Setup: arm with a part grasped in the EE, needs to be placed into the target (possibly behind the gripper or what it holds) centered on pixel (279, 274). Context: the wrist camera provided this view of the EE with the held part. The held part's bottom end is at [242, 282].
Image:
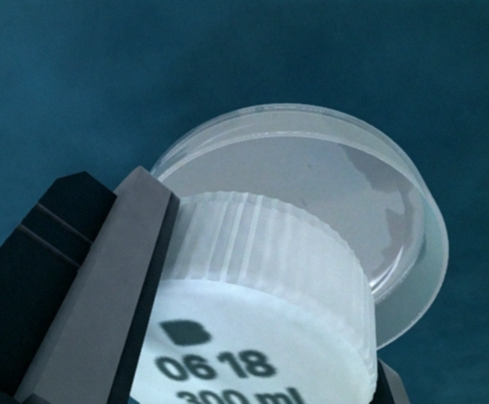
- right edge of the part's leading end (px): [365, 297]
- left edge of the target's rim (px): [129, 272]
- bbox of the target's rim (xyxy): [128, 136, 442, 369]
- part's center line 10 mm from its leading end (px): [231, 332]
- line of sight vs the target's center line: 43.7°
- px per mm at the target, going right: 5.3
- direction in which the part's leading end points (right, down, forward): [0.22, -0.62, 0.75]
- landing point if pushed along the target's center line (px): [244, 246]
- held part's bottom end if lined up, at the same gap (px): [280, 311]
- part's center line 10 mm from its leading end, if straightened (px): [240, 330]
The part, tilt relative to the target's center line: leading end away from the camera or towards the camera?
towards
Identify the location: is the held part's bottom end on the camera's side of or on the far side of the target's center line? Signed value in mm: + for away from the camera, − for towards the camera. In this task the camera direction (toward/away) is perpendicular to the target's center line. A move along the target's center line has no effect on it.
-7
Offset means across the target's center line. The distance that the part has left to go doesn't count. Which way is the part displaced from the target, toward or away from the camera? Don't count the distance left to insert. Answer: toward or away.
toward
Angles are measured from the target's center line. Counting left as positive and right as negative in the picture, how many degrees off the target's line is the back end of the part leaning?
7.8°
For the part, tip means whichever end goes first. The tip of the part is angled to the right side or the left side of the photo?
It is angled to the right side.
